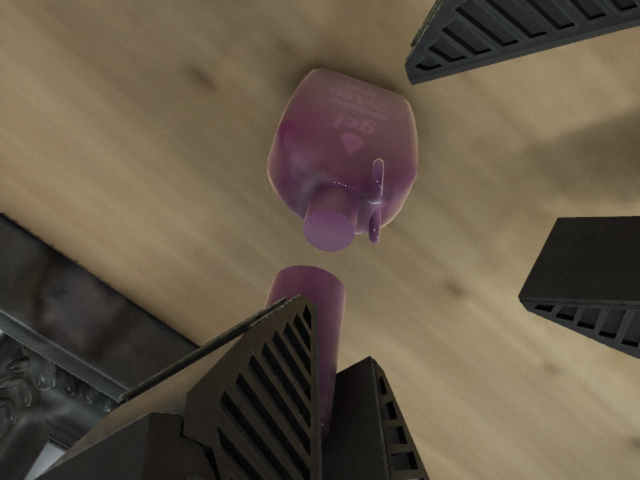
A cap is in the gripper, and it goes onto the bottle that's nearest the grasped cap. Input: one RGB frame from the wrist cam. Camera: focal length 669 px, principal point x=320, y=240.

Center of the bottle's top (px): x=328, y=230
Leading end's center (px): x=309, y=288
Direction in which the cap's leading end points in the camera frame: [0.16, -0.71, 0.68]
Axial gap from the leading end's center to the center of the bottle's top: 16 mm
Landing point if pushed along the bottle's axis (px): x=319, y=240
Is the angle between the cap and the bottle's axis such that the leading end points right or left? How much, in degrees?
Right, 0.5 degrees
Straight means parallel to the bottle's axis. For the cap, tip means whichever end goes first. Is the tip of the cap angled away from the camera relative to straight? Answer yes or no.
no
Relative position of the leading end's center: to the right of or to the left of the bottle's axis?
Left
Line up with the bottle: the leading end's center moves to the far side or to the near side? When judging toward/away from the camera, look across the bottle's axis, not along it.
Near side
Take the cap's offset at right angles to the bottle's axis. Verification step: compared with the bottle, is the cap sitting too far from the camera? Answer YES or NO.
YES
